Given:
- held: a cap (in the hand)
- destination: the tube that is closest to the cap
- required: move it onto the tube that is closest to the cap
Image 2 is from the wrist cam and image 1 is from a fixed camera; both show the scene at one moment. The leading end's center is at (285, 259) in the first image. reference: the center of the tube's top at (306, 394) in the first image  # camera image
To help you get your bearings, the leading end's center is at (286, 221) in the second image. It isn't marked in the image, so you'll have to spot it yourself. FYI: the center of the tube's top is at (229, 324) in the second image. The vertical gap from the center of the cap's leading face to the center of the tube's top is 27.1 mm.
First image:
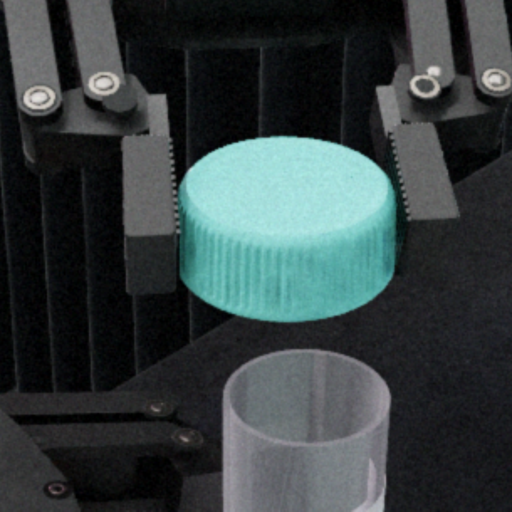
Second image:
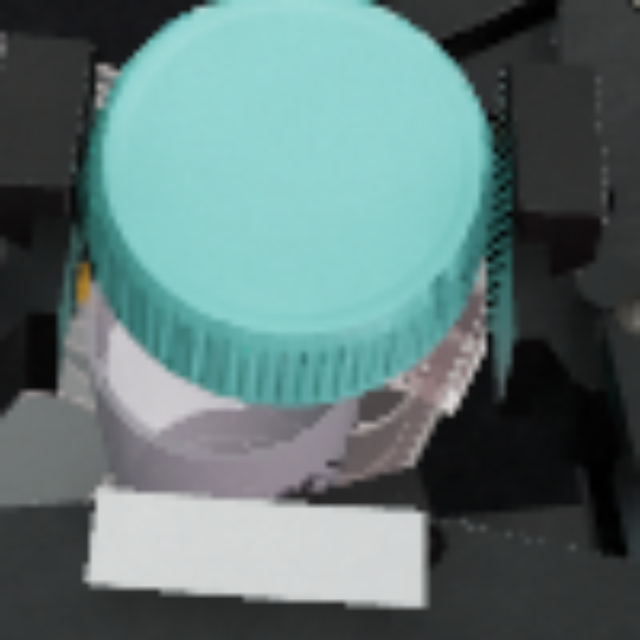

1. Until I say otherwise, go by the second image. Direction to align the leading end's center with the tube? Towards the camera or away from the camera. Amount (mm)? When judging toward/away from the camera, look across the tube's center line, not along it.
1.5 mm towards
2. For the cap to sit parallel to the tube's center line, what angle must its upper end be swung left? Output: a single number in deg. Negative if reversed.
0.2
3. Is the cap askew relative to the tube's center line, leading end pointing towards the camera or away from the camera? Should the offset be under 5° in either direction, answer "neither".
neither
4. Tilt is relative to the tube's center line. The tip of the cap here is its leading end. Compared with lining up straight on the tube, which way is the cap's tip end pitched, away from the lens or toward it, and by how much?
Toward the lens, 2.6°
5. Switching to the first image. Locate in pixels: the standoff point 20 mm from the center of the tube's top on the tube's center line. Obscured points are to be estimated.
(309, 292)
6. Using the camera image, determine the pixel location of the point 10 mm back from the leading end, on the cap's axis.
(287, 204)
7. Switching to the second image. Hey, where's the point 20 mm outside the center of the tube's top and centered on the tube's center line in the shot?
(233, 259)
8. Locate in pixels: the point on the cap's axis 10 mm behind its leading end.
(291, 175)
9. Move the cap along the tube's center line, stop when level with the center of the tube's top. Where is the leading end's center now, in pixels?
(274, 313)
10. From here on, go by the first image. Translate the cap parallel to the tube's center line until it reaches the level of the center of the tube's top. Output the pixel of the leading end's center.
(283, 401)
